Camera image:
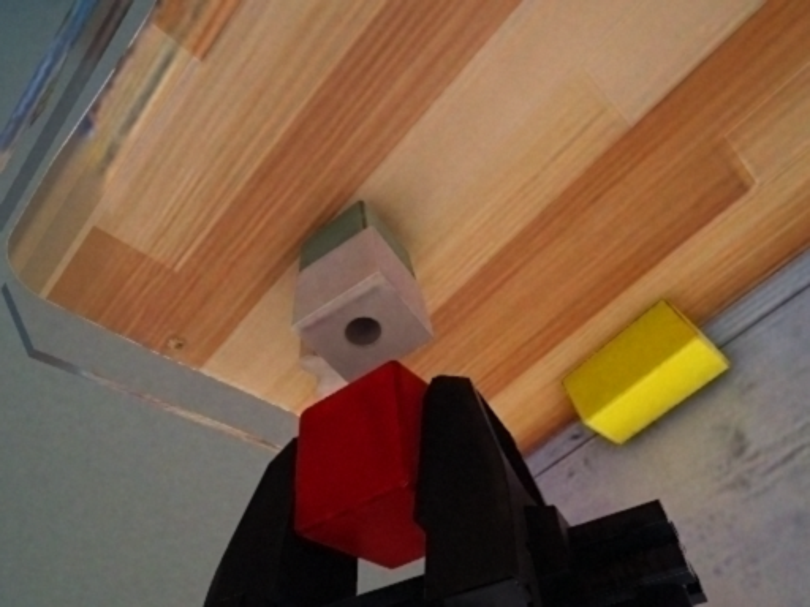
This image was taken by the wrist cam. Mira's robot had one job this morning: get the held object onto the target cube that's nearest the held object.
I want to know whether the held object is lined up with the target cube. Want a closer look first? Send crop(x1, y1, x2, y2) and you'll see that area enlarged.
crop(140, 80, 590, 530)
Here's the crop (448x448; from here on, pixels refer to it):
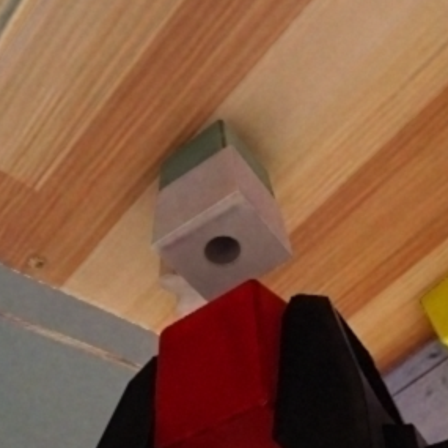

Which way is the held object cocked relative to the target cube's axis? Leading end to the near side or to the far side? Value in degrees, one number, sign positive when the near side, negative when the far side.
9

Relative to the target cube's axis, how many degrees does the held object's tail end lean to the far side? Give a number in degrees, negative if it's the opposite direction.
9

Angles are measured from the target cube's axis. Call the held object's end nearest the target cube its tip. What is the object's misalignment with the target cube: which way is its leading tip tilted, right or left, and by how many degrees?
Right, 3 degrees

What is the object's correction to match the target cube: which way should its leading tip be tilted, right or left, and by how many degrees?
Left, 3 degrees

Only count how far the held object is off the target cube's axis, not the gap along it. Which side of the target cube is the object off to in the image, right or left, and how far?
Right, 3.3 mm

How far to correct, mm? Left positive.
3.3 mm

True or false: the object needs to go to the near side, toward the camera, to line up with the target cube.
True

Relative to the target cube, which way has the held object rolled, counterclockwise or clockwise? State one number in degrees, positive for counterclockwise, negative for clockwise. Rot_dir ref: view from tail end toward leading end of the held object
6

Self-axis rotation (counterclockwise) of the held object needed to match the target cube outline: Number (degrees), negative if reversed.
-6

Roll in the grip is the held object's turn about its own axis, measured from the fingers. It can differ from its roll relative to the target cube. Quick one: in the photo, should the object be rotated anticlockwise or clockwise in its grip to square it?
It should be rotated clockwise in its grip.

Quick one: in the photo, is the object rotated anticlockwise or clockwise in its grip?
It's rotated anticlockwise in its grip.
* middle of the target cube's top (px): (224, 253)
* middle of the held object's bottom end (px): (246, 330)
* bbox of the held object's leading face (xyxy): [158, 272, 330, 375]
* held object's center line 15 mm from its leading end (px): (251, 387)
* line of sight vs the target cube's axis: 38°
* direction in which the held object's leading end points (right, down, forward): [-0.09, -0.69, 0.72]
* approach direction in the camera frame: [-0.13, -0.57, 0.81]
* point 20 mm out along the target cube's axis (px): (229, 302)
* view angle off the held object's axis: 56°
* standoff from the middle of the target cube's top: 29.2 mm
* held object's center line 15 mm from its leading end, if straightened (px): (253, 381)
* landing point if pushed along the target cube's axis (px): (236, 254)
